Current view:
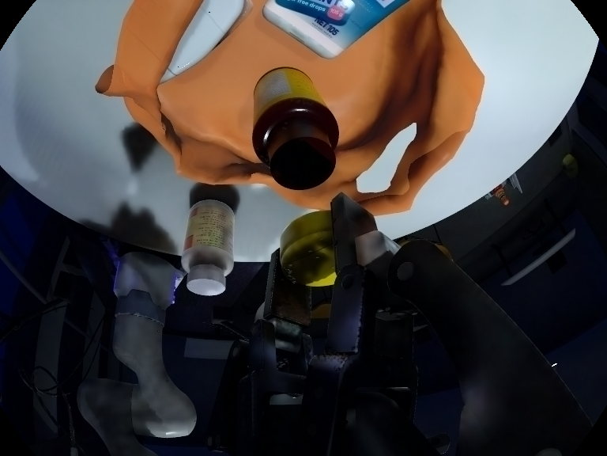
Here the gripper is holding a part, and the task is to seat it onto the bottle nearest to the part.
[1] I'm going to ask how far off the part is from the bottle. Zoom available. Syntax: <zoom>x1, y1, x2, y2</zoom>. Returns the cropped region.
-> <zoom>210, 90, 440, 320</zoom>
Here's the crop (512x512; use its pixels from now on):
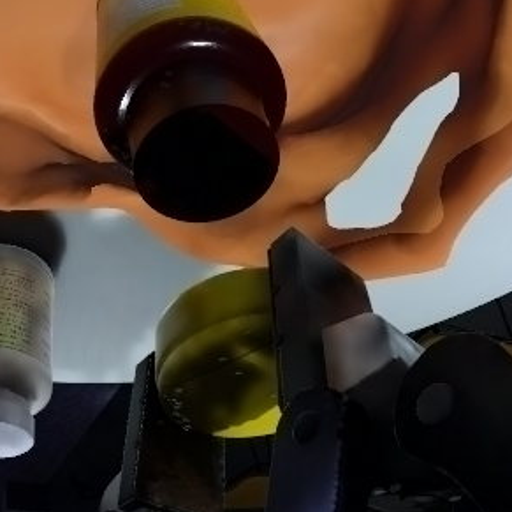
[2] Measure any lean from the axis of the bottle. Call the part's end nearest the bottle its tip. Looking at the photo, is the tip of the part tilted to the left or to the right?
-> To the right.
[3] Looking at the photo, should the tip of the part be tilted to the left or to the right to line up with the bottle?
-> To the left.
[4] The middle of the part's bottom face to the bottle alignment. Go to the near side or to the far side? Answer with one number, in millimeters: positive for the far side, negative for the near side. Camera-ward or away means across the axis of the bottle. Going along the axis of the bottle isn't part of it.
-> -21.9
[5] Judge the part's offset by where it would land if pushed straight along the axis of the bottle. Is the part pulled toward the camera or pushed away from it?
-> pushed
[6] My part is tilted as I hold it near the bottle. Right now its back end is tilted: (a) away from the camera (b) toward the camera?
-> b
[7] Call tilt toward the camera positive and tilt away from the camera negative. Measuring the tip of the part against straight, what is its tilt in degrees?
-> -3°
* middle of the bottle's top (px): x=207, y=168
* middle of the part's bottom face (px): x=248, y=333
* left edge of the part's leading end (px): x=158, y=352
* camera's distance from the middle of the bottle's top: 12.0 cm
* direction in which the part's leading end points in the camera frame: [-0.10, -0.75, 0.65]
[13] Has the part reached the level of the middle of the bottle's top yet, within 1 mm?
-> no
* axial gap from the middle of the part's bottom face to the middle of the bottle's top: 30.0 mm
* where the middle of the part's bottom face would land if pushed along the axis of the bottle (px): x=224, y=235
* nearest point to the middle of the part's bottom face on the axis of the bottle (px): x=233, y=267
